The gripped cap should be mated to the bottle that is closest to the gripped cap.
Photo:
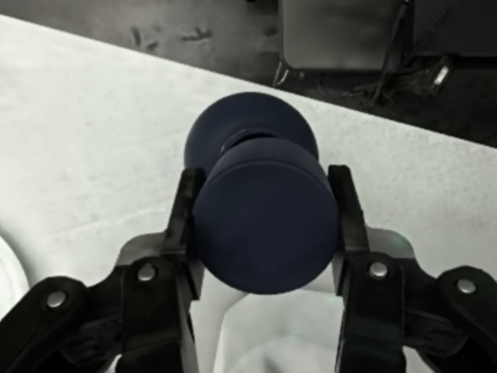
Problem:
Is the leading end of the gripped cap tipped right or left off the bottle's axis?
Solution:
right

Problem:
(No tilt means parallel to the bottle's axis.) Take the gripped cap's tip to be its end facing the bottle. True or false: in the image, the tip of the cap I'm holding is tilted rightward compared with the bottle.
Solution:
True

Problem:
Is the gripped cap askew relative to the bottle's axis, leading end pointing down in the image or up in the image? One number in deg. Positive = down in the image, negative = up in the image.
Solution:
-10

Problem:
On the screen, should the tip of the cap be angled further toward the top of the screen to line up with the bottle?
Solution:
No

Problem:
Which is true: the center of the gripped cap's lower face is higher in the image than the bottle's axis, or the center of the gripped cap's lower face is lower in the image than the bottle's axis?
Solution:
lower

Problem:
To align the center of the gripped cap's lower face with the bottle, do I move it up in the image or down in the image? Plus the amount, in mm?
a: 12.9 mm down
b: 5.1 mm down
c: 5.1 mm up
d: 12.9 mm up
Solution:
c

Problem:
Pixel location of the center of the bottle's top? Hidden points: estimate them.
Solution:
(261, 172)

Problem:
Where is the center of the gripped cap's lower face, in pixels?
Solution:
(268, 197)

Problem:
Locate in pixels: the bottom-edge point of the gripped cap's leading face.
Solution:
(269, 251)

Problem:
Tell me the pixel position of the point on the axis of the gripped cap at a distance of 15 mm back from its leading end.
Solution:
(267, 214)

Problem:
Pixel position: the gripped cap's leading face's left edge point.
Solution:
(207, 195)

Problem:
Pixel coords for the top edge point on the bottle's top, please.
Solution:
(260, 127)

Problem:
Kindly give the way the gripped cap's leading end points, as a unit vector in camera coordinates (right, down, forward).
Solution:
[-0.01, -0.38, 0.93]

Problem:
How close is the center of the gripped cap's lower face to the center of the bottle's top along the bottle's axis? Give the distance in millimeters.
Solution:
Can't tell exactly when looking along the axis: probably 28 to 46 mm. A look from the side would help.

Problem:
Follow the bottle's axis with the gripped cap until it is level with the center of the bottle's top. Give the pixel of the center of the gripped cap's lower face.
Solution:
(260, 184)

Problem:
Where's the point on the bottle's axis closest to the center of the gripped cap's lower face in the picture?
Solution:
(269, 182)

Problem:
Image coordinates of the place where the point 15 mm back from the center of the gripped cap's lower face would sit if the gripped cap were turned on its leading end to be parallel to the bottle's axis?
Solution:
(274, 206)
